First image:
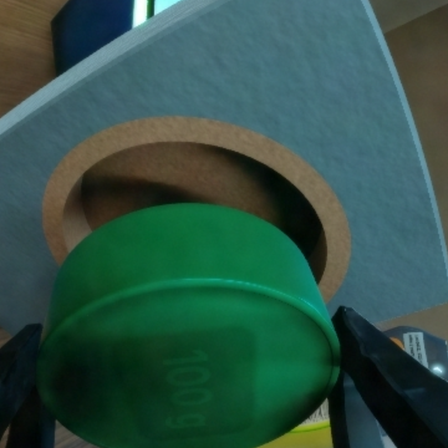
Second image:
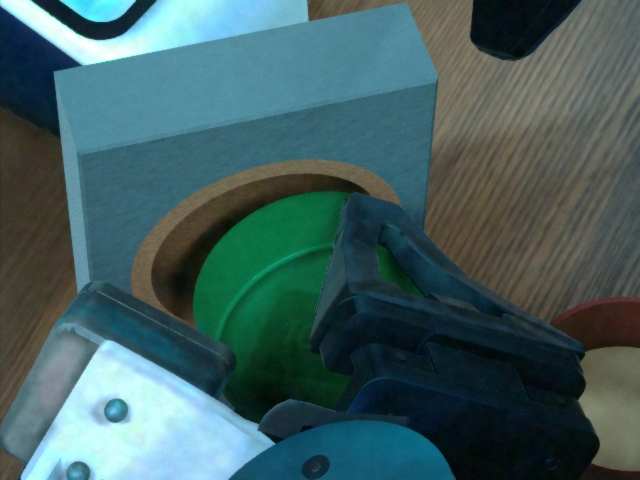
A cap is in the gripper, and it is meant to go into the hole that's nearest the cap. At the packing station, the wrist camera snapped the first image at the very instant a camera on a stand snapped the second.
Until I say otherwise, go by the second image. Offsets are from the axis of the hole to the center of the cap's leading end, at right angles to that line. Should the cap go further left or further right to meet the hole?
left
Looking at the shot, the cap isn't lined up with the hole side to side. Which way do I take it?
Left
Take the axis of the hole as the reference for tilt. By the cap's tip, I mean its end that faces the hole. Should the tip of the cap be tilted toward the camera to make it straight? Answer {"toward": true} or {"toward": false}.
{"toward": true}
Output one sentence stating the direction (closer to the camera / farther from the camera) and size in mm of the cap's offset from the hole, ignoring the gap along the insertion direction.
The cap is 6.5 mm farther from the camera.
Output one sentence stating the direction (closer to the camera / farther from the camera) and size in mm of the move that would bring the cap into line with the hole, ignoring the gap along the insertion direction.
Move it 6.5 mm closer to the camera.
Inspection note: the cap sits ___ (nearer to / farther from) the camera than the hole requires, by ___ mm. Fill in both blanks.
Farther from, 6.5 mm
